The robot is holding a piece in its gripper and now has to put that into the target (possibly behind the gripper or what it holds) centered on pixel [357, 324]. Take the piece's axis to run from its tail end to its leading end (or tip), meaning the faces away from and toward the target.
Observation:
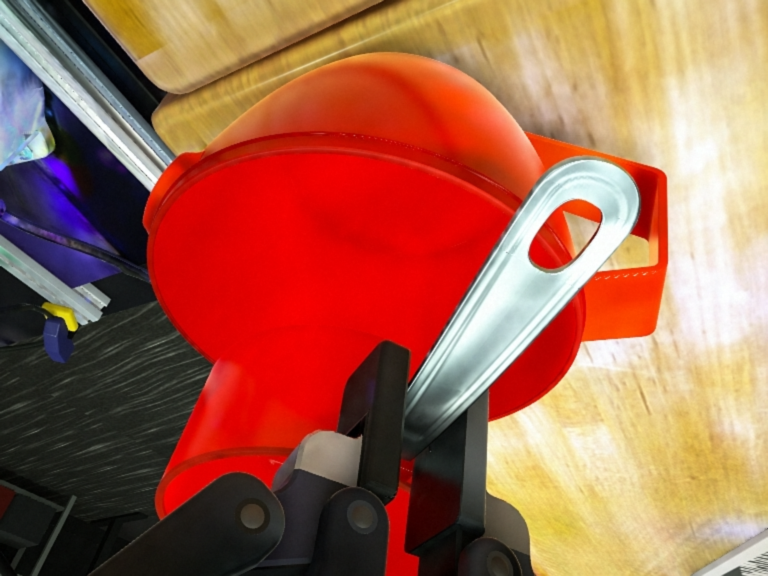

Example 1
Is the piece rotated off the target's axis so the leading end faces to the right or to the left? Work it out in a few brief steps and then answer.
Leading end at [336, 410]
10 mm back along its center line: [331, 435]
If it were straight, that would be at [329, 437]
The difference has a component of 0.9 px to the right
At about 3.07 px/mm, that's 0.9 / 3.07 = 0.3 mm
Its tail end leans asin(0.3 / 10) = 2° that way, so its leading end points to the left
Final answer: left
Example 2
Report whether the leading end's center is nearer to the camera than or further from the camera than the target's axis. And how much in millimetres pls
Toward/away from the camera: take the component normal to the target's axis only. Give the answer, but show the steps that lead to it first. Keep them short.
Leading end at [336, 410], target at [357, 324]
Gap along the axis ≈ 16.6 mm
Pushed straight in, it lands at [347, 369]
Its miss has a component of 45.9 px further from the camera
Scale that way ≈ 1.65 px/mm
Offset = 45.9 / 1.65 = 27.8 mm
Final answer: further, 27.8 mm
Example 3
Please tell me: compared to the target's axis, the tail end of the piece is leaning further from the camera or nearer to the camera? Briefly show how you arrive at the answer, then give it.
Leading end at [336, 410]
10 mm back along its center line: [331, 435]
If it were straight, that would be at [329, 437]
The difference has a component of 1.7 px nearer to the camera
At about 1.36 px/mm, that's 1.7 / 1.36 = 1.2 mm
Its tail end leans asin(1.2 / 10) = 7° that way, so its leading end points further from the camera
Final answer: nearer
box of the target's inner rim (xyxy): [153, 154, 573, 428]
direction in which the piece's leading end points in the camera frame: [0.12, -0.67, 0.73]
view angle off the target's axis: 54°
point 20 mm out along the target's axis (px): [344, 377]
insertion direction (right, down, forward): [0.18, -0.75, 0.64]
